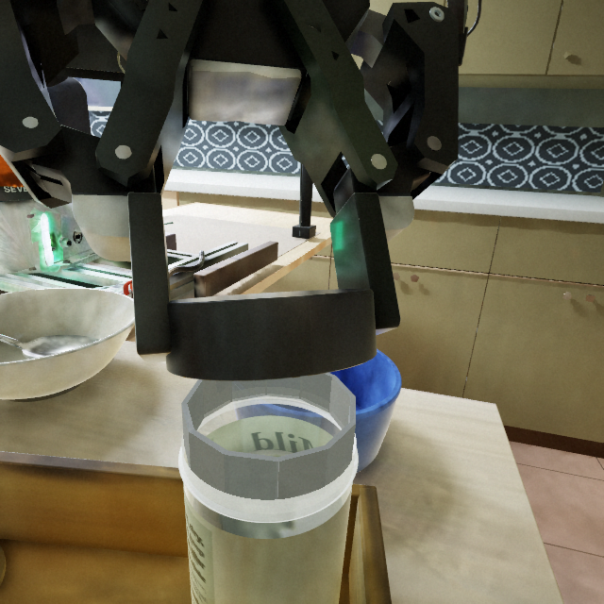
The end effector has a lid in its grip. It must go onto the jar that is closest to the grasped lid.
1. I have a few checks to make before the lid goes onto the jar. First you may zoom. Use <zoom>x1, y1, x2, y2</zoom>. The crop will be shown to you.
<zoom>140, 240, 450, 550</zoom>
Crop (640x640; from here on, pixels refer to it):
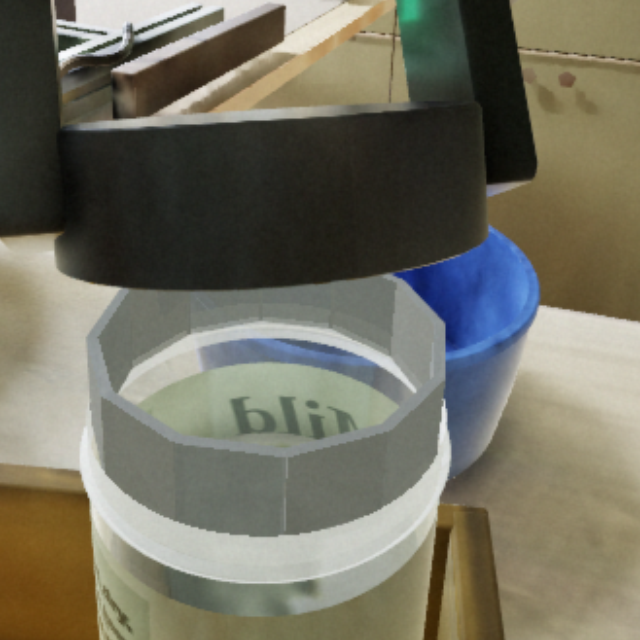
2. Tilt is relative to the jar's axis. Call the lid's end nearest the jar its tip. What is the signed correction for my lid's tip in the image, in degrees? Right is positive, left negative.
-5°
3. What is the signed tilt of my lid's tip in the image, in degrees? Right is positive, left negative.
5°
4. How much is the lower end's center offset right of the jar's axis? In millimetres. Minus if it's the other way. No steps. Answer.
0.3
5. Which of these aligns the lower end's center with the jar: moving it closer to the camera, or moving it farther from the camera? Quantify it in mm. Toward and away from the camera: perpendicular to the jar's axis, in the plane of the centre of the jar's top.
0.3 mm closer
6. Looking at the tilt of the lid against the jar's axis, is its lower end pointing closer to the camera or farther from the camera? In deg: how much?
18° closer
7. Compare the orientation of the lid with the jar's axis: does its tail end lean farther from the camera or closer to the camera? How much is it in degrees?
18° farther
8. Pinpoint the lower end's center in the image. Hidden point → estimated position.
(276, 240)
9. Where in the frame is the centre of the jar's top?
(271, 330)
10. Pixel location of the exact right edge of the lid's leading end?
(483, 226)
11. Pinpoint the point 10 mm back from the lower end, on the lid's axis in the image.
(270, 159)
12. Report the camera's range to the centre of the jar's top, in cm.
11.1 cm
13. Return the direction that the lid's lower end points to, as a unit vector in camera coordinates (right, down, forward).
[0.06, 1.00, 0.05]
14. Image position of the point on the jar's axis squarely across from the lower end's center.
(273, 241)
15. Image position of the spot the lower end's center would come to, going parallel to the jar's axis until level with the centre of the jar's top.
(273, 329)
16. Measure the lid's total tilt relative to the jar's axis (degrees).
18
